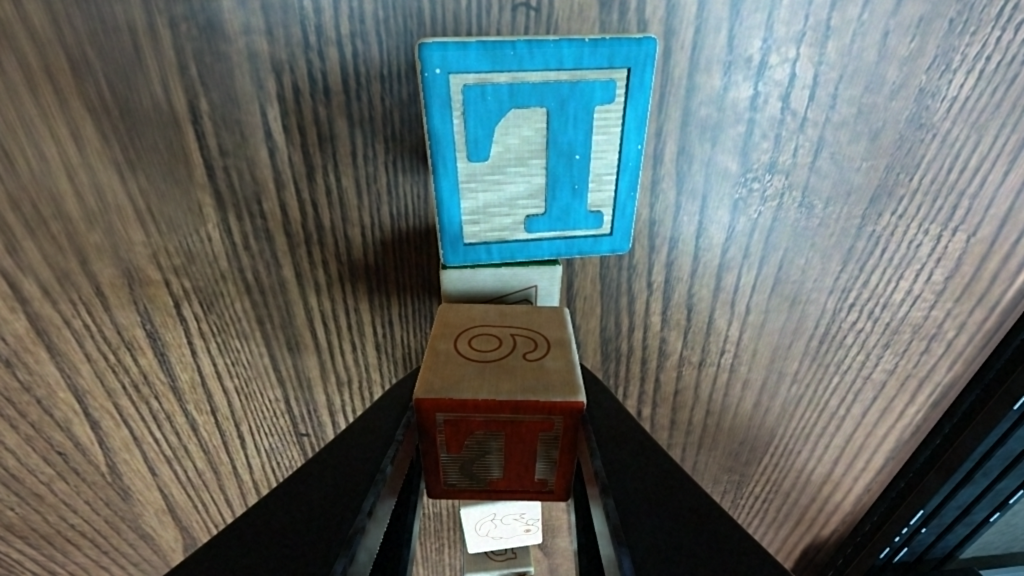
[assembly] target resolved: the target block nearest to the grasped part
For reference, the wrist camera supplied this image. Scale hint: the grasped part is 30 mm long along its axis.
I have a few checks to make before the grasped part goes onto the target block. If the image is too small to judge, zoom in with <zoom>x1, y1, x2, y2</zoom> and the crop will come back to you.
<zoom>370, 266, 680, 576</zoom>
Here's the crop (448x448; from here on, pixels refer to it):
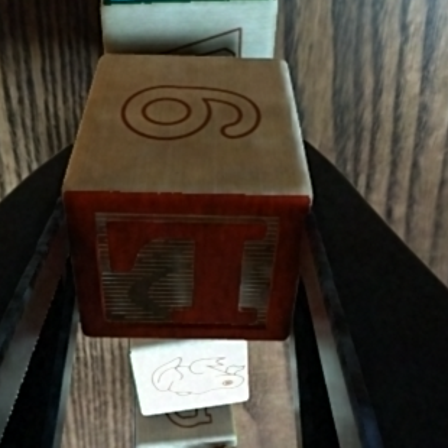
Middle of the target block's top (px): (190, 75)
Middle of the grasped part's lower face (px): (192, 125)
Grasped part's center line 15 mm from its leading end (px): (189, 190)
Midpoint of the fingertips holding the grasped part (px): (190, 191)
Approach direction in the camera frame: [-0.11, -0.50, 0.86]
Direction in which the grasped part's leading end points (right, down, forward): [0.01, -0.51, 0.86]
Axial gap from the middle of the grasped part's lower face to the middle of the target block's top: 7.0 mm
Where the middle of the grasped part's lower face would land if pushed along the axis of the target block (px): (188, 100)
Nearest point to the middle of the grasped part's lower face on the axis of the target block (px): (194, 99)
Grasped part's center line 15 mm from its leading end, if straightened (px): (201, 189)
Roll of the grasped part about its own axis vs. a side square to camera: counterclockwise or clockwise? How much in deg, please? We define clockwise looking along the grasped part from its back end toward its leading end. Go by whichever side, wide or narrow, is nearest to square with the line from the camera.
1° counterclockwise
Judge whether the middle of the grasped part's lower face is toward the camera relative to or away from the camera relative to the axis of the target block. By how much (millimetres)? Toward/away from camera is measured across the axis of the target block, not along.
5.4 mm away
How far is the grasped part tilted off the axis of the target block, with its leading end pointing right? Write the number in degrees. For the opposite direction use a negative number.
7
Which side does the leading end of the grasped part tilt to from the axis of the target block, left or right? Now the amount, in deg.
7° right
